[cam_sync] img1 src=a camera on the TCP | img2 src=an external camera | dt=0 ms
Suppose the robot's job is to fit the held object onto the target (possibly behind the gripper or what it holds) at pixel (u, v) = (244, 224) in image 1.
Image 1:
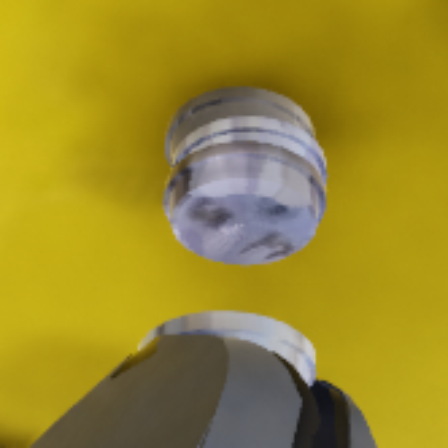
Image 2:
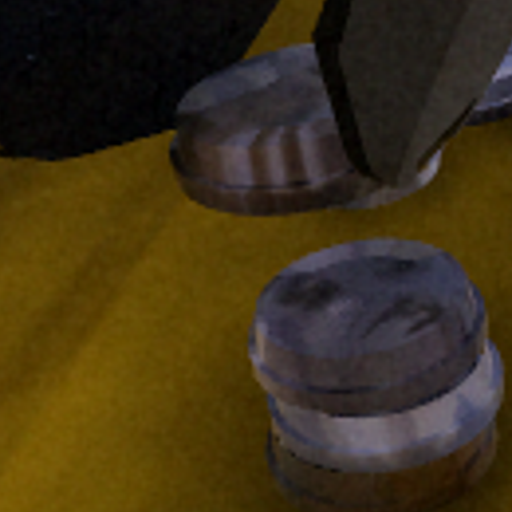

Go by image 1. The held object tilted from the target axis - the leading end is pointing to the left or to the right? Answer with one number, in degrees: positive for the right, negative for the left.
1
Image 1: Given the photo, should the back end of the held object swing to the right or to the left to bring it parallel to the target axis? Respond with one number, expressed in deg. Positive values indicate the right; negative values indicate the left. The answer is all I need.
1
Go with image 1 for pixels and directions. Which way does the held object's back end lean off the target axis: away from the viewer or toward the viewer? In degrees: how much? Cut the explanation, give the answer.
Toward, 1°
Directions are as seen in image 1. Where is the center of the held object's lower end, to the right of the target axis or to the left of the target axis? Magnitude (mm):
Left, 2.4 mm
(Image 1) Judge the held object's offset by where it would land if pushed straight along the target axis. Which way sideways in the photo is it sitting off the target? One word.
left
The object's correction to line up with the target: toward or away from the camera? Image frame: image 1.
Toward
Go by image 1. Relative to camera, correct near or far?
Near
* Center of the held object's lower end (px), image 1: [226, 354]
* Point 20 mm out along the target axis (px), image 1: [243, 338]
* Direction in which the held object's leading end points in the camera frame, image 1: [0.03, -0.78, 0.63]
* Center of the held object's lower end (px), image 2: [307, 152]
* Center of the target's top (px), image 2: [359, 294]
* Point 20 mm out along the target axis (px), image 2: [326, 126]
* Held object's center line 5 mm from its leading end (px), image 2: [297, 105]
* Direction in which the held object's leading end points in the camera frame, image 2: [0.18, 0.84, 0.51]
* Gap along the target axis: 20.0 mm
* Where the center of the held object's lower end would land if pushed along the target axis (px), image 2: [342, 323]
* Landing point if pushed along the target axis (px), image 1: [228, 242]
